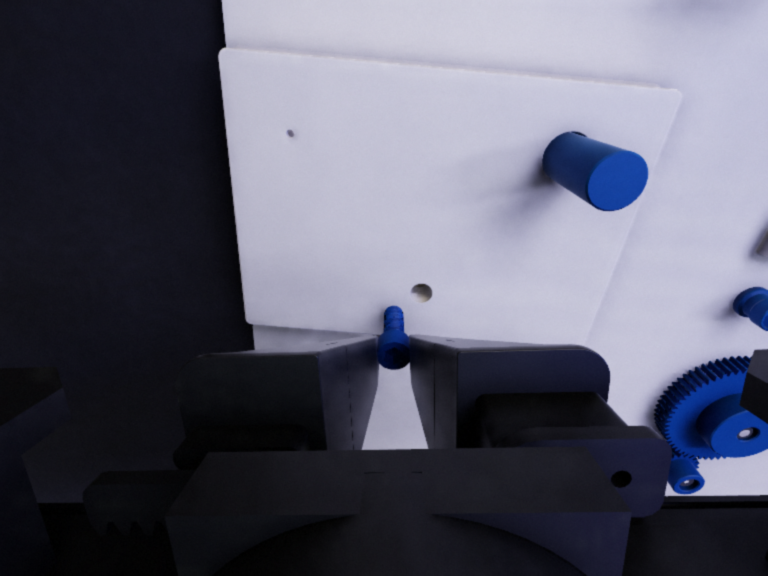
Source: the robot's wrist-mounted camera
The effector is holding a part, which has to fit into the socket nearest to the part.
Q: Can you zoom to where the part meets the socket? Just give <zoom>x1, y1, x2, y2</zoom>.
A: <zoom>310, 250, 430, 370</zoom>
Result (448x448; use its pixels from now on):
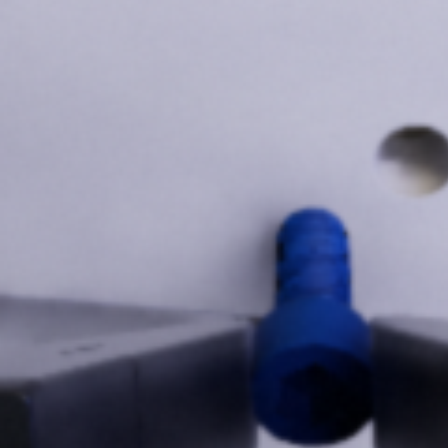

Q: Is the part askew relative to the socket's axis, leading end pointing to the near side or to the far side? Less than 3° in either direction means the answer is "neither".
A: neither

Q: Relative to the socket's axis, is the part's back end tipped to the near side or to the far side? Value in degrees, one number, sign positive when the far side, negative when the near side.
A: 0

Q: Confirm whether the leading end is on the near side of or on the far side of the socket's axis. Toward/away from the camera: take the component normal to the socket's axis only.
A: far side

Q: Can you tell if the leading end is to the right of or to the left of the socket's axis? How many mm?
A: 12 mm left

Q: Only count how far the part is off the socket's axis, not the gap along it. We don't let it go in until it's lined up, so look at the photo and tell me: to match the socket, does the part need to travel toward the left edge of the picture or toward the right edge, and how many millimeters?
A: Toward the right edge, 12 mm

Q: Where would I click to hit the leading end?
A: (312, 238)

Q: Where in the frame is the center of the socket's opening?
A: (415, 162)

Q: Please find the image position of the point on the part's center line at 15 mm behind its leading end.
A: (313, 315)

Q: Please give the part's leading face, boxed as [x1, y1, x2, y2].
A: [276, 207, 349, 269]

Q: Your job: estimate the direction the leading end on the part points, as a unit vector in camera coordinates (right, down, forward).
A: [0.02, -0.47, 0.88]

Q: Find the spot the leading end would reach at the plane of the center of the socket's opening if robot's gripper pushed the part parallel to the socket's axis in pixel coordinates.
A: (313, 221)

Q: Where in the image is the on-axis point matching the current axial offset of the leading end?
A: (417, 178)
